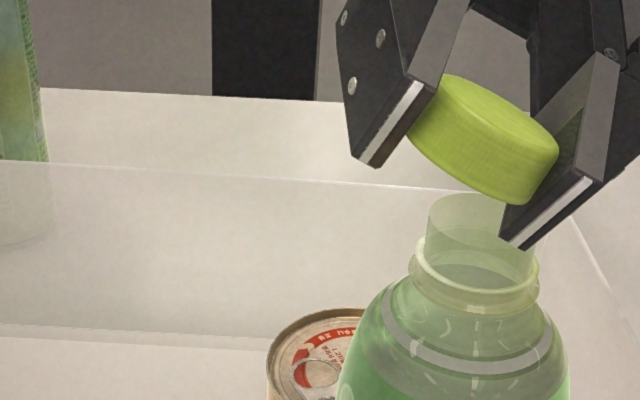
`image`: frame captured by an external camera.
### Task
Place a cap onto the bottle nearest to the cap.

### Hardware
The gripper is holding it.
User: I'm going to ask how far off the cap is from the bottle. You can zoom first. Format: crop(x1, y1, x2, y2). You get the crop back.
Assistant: crop(300, 70, 630, 400)
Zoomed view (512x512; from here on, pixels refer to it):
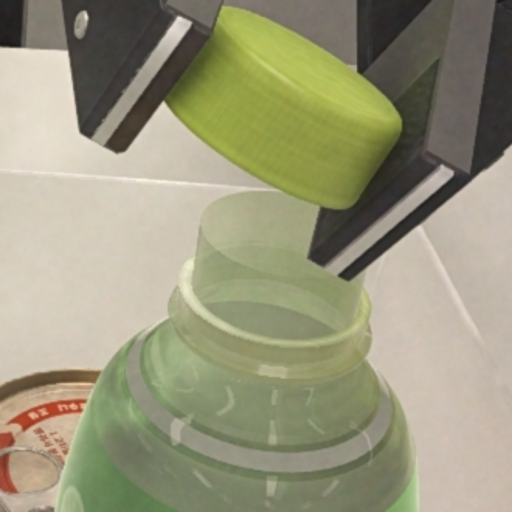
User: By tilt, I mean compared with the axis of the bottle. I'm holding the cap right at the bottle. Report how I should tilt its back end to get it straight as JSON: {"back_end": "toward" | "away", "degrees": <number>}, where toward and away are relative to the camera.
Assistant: {"back_end": "toward", "degrees": 9}
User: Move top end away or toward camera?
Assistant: toward
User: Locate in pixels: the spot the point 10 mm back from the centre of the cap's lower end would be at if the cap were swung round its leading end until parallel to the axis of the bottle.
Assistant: (269,70)
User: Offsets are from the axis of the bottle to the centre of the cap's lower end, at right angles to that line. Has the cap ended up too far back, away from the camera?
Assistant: No
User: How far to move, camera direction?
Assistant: 15.2 mm away from the camera.
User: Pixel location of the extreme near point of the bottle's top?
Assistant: (278,275)
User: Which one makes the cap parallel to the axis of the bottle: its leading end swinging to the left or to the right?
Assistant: Right
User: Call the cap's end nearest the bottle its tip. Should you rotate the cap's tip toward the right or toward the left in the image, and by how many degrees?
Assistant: Toward the right, 23°
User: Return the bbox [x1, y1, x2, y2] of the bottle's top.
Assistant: [201, 190, 370, 278]
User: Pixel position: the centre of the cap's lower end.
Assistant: (257,140)
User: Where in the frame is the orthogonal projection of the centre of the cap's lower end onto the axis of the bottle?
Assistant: (309,102)
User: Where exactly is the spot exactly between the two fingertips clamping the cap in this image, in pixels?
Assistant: (262,151)
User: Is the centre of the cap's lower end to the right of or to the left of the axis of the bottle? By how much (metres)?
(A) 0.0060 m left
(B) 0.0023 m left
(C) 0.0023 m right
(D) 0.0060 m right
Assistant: A
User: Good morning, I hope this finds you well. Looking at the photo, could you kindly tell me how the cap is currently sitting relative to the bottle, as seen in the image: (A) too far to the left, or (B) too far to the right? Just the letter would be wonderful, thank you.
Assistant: A
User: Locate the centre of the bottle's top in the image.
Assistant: (284,231)
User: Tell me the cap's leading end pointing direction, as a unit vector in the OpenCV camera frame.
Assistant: [-0.46, 0.79, 0.40]
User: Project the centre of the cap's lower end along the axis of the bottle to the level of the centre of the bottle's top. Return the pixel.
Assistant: (234,276)
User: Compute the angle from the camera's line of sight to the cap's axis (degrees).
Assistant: 75
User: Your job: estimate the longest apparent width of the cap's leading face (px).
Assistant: 229
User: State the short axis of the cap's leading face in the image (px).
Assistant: 61
